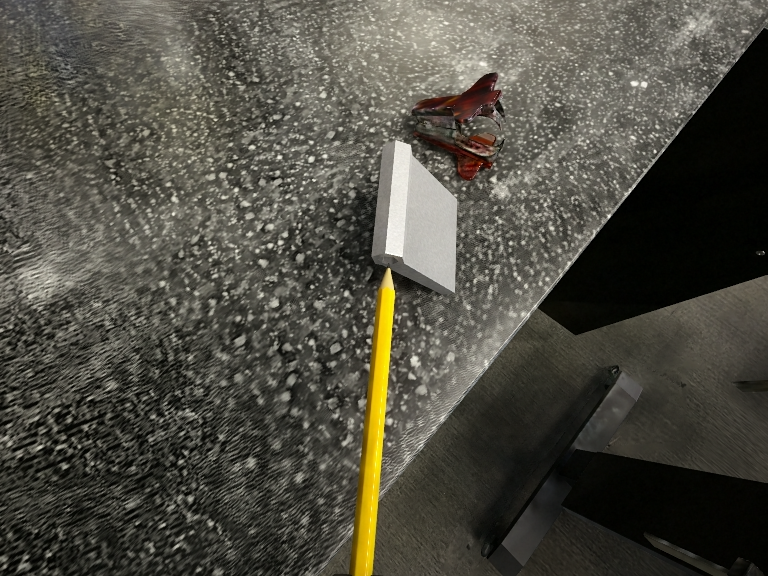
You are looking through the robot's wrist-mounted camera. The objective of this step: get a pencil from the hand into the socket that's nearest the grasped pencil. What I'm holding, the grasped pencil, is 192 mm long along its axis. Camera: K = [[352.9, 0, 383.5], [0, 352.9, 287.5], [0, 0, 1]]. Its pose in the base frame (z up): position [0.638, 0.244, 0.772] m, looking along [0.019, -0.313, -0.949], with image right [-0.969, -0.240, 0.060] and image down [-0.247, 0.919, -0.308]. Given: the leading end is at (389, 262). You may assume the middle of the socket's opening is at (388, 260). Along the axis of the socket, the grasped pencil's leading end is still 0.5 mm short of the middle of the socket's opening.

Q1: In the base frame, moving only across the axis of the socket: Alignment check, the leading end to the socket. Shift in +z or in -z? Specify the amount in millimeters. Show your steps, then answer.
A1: Move right ≈ -0.4 mm, along [-0.99, -0.16, 0.04]
Move away from the camera ≈ -1.7 mm, along [-0.04, -0.01, -1.00]
z: -0.4 × 0.04 + -1.7 × -1.0 = 1.7 mm
Answer: +z, 1.7 mm
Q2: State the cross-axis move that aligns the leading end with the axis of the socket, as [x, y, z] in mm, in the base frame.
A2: [0.5, 0.1, 1.7]
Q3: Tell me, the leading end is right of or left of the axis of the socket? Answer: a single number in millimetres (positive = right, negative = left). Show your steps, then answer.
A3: Leading end at (389, 262), socket at (388, 260)
Gap along the axis ≈ 0.5 mm
Pushed straight in, it lands at (389, 261)
Its miss has a component of 1.0 px right
Scale that way ≈ 2.24 px/mm
Offset = 1.0 / 2.24 = 0.4 mm
Answer: 0.4
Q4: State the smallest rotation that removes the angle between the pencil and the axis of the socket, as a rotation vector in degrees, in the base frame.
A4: [-5, -1, 0]
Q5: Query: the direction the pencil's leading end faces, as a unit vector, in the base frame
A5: [0.15, -0.98, -0.09]
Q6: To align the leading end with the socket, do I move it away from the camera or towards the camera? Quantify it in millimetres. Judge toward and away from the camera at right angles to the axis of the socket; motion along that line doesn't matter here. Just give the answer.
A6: Towards, 1.7 mm
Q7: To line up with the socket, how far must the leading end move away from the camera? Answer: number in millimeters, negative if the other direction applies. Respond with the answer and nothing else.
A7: -1.7
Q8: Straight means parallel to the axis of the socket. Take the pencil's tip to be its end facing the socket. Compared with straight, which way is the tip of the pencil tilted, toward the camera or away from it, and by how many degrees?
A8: Away from the camera, 5°
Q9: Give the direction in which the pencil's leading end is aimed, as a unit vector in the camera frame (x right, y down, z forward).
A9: [0.09, -0.92, 0.39]
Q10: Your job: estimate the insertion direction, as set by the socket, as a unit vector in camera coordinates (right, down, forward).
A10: [0.08, -0.95, 0.31]
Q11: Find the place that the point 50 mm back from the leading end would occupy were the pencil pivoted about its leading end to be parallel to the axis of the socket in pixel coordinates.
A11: (379, 377)
